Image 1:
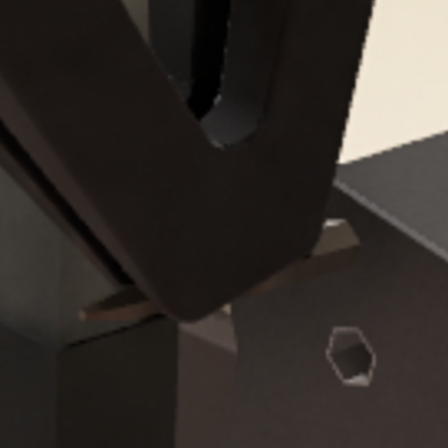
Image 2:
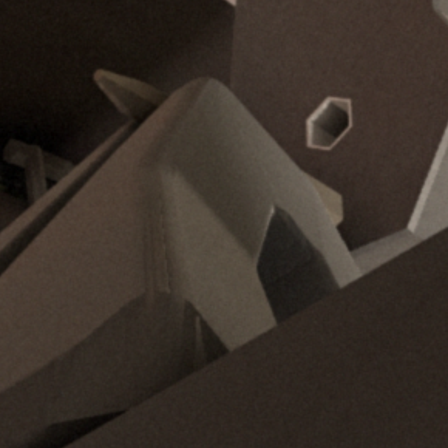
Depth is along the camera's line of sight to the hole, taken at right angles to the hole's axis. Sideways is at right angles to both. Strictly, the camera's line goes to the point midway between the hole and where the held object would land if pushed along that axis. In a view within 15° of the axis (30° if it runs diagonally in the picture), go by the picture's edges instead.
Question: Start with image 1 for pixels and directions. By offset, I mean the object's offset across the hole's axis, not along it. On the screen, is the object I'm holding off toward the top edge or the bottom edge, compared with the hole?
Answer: top
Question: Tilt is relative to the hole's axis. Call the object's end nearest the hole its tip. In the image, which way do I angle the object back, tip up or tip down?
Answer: Tip up
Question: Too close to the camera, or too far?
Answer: Too close.
